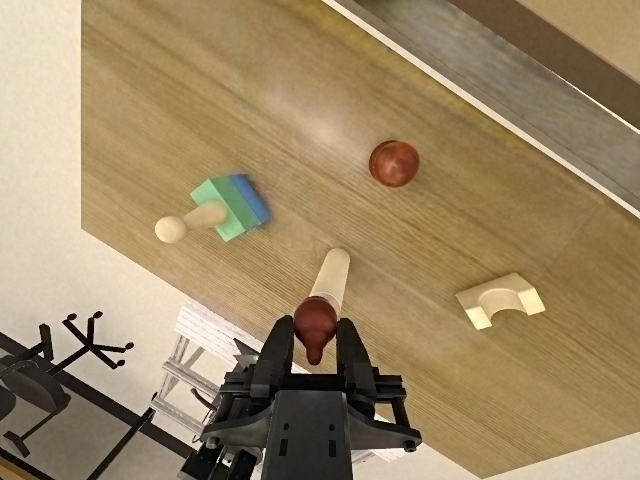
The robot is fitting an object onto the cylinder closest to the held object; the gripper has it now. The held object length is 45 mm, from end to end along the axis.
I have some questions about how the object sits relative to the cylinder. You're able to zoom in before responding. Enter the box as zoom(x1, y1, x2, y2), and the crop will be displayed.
zoom(230, 250, 380, 400)
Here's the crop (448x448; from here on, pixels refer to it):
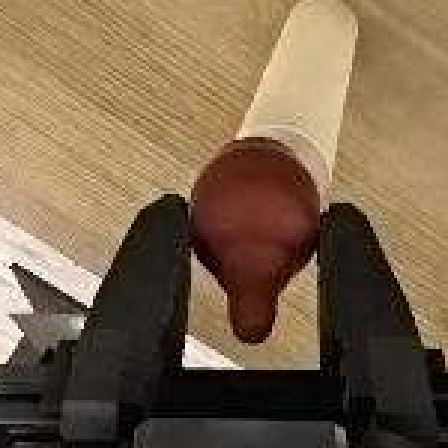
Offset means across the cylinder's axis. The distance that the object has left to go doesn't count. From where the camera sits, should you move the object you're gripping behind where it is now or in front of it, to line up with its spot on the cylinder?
Behind
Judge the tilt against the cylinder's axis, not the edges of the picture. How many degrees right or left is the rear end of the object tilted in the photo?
12.3° right.
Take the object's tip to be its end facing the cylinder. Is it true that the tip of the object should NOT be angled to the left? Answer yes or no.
yes
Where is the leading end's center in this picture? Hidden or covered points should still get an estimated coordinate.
[255, 175]
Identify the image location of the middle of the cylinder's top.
[278, 170]
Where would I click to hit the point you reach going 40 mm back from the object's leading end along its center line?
[252, 312]
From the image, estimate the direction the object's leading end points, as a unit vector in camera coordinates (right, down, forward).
[0.00, -0.39, 0.92]
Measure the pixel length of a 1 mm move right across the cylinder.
3.5
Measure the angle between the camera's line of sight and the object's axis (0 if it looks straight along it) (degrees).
41.4°
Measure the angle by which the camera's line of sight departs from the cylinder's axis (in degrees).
41.9°
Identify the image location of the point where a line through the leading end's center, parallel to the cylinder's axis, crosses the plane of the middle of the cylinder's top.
[266, 145]
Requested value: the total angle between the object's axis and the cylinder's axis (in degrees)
12.6°
